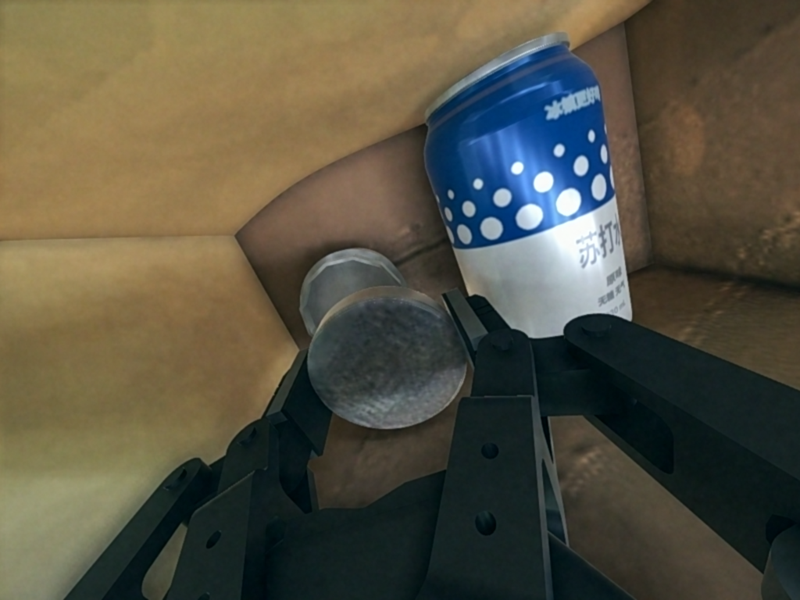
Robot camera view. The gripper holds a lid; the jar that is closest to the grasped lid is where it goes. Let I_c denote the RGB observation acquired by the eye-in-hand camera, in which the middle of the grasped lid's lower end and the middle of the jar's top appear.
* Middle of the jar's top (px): (353,310)
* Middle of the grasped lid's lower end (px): (388,352)
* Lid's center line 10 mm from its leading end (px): (388,368)
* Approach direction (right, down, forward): [-0.05, -0.31, 0.95]
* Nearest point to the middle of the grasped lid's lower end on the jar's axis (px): (346,334)
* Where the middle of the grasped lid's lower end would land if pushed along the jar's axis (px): (387,325)

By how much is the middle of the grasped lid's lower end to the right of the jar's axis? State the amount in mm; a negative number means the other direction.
17

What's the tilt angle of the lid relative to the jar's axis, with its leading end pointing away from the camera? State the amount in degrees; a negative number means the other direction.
-5

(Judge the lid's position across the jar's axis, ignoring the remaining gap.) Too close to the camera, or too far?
Too far.

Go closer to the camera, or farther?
Closer.

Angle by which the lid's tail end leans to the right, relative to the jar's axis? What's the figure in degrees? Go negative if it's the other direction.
0
